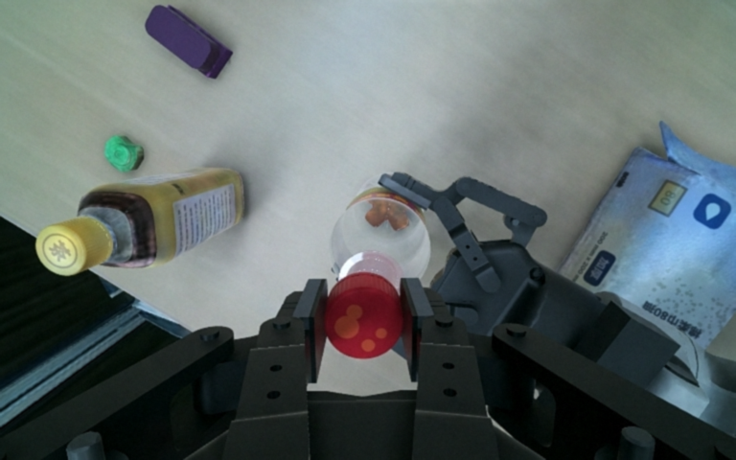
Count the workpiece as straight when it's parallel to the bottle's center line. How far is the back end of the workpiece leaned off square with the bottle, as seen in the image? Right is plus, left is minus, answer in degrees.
5.7°
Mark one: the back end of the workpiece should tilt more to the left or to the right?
left
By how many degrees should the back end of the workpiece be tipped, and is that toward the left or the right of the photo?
5.7°, toward the left.
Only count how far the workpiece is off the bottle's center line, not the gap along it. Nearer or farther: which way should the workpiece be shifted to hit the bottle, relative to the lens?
Farther
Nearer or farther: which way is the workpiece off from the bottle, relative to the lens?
Nearer
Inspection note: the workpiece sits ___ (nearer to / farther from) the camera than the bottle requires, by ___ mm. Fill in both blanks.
Nearer to, 4.8 mm
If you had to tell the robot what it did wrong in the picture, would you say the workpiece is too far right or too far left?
I'd say it's too far left.
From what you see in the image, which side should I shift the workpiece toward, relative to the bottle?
The right
